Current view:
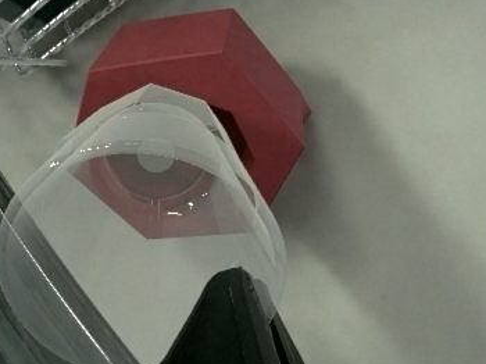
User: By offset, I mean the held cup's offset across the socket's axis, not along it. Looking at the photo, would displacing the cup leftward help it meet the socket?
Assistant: No
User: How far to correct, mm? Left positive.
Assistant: -8.0 mm
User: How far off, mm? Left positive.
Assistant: 8.0 mm
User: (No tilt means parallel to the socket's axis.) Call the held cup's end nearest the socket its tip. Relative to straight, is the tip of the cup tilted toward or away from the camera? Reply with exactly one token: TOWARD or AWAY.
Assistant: AWAY
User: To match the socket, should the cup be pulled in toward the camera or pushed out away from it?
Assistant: Pushed out
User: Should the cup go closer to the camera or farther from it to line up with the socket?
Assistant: Farther
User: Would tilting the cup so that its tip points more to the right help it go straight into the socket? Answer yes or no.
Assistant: yes
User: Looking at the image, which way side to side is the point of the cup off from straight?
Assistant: Left
